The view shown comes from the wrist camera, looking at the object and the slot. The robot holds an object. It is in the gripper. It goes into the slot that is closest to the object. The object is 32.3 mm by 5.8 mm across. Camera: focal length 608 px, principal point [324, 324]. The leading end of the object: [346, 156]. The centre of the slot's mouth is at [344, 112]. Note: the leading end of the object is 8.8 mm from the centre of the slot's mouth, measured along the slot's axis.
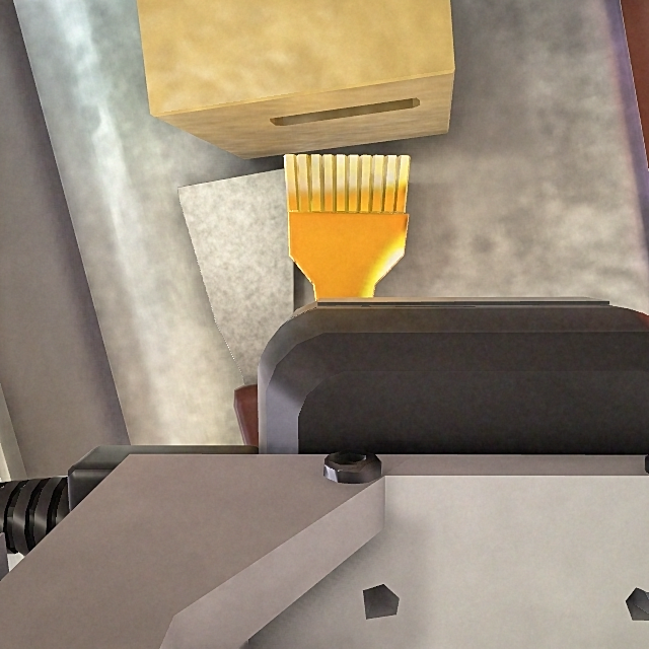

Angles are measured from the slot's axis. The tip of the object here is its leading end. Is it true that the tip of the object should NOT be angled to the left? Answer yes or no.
no
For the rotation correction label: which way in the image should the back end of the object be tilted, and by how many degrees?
Right, 6°
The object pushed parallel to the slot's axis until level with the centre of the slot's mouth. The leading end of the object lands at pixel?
[343, 121]
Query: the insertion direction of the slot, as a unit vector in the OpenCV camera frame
[-0.09, -0.99, -0.10]
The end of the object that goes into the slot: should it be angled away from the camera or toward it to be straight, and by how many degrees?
Toward the camera, 2°
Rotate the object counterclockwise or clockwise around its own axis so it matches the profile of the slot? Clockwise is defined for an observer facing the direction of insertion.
counterclockwise
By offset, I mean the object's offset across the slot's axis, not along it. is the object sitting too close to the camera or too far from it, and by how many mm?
too far from the camera, 9 mm
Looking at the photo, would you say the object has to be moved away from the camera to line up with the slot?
No
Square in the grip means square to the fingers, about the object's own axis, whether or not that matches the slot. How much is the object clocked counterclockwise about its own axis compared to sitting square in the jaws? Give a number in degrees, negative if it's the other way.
-1
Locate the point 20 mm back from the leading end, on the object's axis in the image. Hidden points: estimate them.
[346, 235]
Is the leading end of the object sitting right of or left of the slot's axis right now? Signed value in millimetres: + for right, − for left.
0
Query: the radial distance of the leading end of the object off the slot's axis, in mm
9
